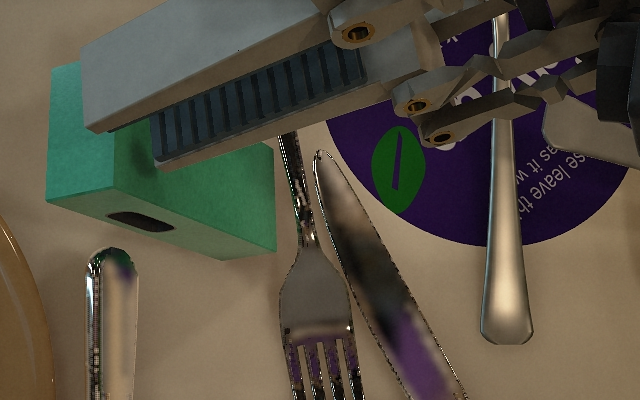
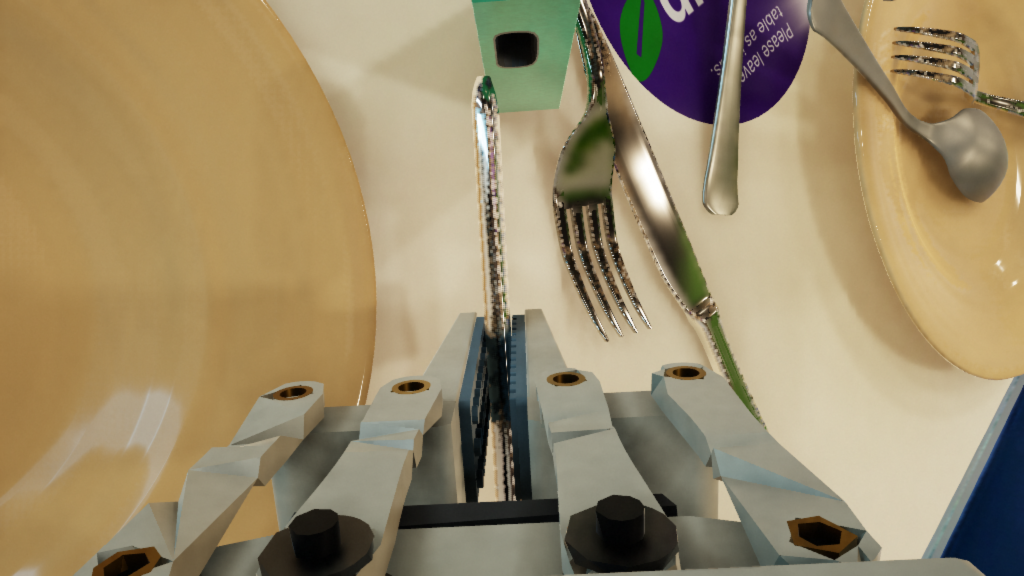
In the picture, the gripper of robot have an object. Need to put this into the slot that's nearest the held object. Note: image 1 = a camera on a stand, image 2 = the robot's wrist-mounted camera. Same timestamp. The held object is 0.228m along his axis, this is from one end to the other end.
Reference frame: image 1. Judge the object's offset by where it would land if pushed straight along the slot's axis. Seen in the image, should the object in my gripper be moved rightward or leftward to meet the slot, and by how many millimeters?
Rightward, 8 mm
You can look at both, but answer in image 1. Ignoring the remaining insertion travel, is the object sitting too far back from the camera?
Yes.
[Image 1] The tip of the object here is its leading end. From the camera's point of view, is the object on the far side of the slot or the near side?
The far side
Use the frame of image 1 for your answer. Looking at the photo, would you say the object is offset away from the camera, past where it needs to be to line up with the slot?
Yes
